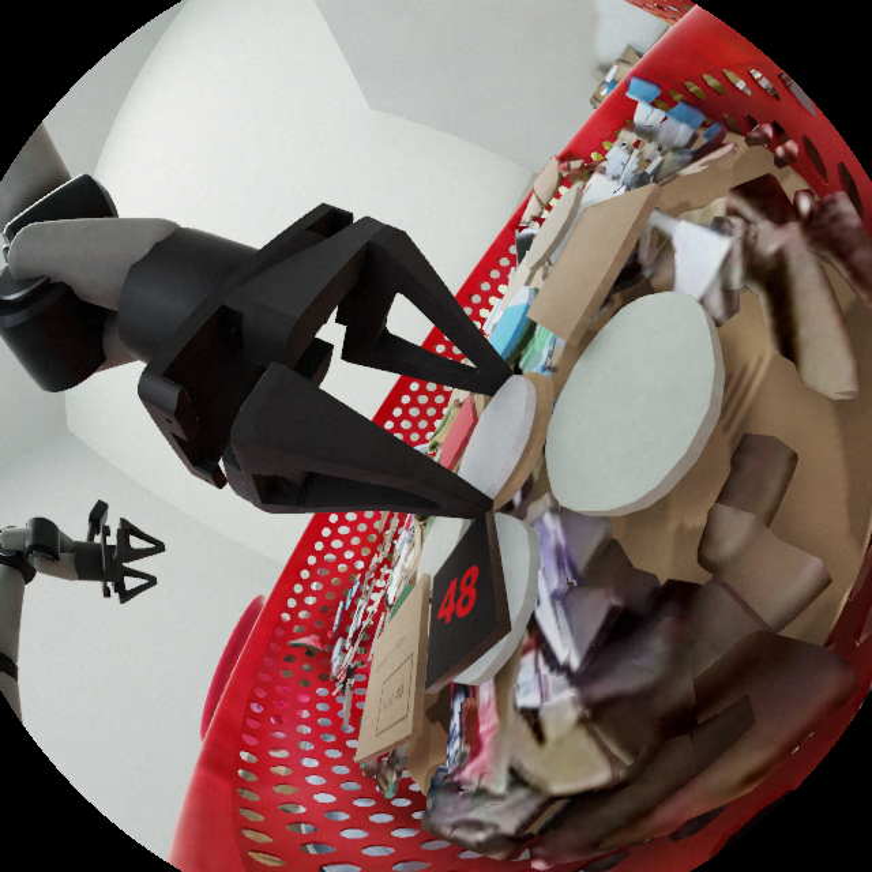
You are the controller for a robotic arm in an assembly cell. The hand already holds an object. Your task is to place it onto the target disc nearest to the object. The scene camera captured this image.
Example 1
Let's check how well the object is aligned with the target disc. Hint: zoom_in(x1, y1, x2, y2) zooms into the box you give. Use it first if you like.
zoom_in(350, 300, 600, 550)
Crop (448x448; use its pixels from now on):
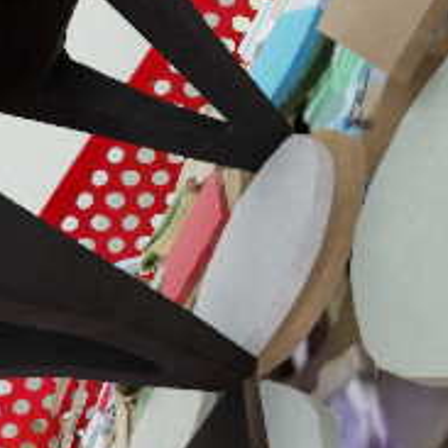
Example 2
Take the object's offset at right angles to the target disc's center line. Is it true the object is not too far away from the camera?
Yes
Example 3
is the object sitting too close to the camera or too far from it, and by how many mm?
too close to the camera, 2.5 mm
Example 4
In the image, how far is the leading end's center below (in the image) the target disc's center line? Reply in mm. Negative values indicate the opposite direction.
2.3
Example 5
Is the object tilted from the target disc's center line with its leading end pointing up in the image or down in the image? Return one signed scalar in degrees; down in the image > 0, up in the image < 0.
0
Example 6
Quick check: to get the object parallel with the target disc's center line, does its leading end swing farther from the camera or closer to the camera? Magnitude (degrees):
0°
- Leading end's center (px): (264, 254)
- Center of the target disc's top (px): (274, 247)
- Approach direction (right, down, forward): [0.90, 0.40, 0.15]
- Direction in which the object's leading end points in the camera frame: [0.90, 0.41, 0.15]
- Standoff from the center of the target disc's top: 2.2 mm
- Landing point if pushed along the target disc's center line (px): (273, 258)
